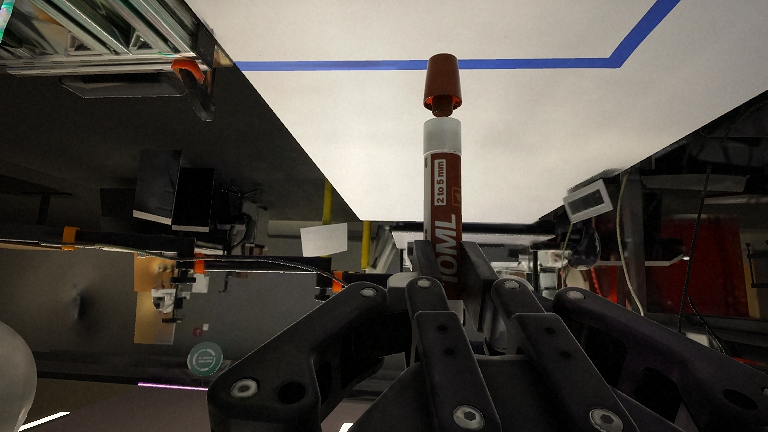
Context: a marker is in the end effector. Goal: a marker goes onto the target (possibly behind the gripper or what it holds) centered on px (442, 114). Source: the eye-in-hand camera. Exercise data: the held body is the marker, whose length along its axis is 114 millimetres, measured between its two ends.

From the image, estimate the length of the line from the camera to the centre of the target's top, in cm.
19.7 cm
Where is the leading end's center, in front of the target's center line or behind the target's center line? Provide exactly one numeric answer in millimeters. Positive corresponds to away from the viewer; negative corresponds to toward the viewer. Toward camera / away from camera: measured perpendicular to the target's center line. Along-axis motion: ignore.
-3
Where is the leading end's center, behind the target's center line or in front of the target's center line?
in front
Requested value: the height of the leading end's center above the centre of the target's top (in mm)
7 mm
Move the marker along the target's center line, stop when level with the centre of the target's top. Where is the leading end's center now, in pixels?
(442, 111)
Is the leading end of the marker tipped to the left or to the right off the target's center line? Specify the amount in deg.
left, 0.4°
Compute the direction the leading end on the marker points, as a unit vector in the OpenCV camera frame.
[0.02, -0.99, 0.17]
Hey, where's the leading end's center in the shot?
(442, 124)
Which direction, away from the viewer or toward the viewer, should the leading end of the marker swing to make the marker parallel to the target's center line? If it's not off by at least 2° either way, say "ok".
ok
